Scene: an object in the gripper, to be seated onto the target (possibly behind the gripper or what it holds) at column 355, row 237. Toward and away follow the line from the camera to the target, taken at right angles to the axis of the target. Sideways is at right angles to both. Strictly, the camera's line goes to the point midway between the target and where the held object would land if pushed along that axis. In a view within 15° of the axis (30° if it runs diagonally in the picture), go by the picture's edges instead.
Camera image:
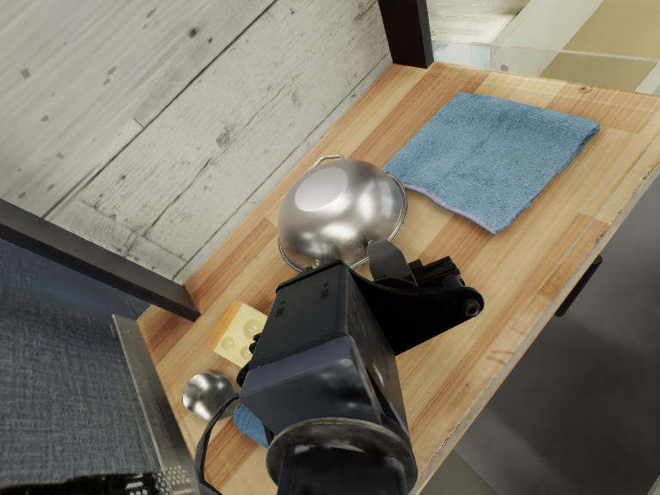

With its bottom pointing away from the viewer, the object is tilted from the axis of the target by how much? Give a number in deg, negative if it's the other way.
-8

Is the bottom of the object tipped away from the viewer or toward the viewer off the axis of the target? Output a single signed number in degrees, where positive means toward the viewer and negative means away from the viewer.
8

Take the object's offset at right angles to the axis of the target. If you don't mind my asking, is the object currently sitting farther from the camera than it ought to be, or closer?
closer

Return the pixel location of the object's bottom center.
(341, 216)

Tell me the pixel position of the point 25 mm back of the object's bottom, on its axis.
(326, 191)

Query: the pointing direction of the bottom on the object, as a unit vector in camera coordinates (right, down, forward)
[0.42, 0.57, 0.70]

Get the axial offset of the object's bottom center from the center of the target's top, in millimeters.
34.1 mm

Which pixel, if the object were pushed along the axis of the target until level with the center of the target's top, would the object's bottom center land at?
(357, 239)
